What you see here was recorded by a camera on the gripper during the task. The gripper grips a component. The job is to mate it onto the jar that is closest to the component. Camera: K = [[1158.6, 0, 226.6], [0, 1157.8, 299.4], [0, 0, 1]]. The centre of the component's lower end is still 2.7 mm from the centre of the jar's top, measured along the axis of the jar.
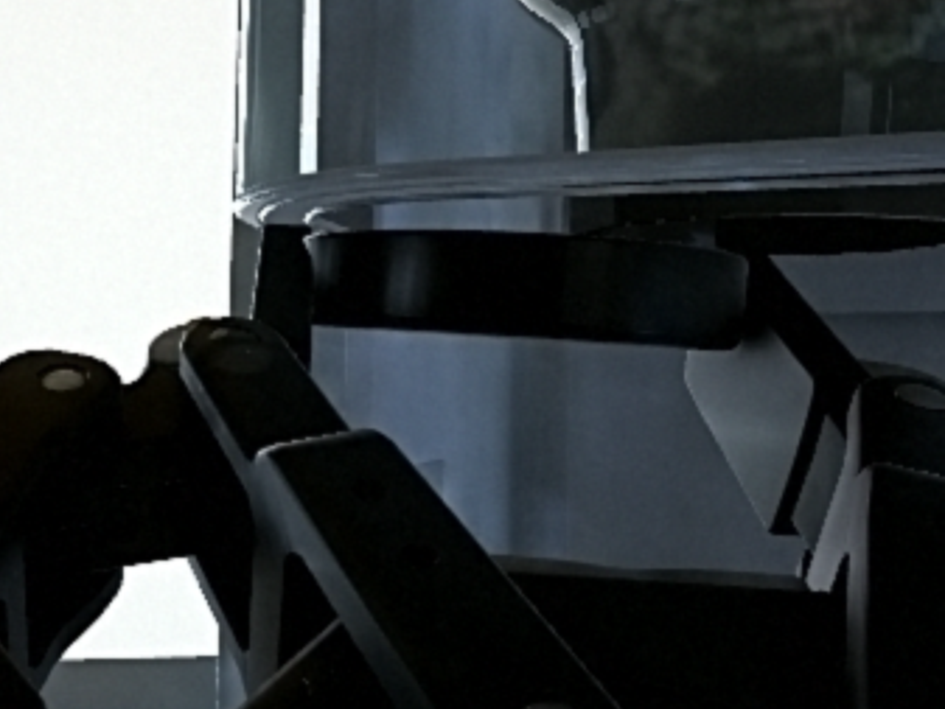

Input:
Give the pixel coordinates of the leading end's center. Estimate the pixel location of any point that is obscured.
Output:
(513, 250)
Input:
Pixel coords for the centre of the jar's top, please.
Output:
(767, 240)
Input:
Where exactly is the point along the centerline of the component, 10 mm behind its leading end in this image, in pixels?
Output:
(509, 323)
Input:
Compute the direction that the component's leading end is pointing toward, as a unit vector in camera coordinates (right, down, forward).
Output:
[0.06, -1.00, 0.02]
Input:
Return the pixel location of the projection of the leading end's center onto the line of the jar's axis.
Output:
(767, 260)
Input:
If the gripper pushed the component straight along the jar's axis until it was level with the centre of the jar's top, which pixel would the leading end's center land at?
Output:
(514, 231)
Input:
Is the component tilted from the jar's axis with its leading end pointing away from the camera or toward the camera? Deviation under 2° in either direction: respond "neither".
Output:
neither
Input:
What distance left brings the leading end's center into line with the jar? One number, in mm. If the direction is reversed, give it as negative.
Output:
-32.8
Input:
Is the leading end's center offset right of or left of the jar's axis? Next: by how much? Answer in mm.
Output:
Left, 32.8 mm
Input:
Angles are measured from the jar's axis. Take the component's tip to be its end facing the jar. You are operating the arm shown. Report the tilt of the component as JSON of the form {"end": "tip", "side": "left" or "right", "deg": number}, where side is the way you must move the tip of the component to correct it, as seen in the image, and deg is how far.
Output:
{"end": "tip", "side": "left", "deg": 2}
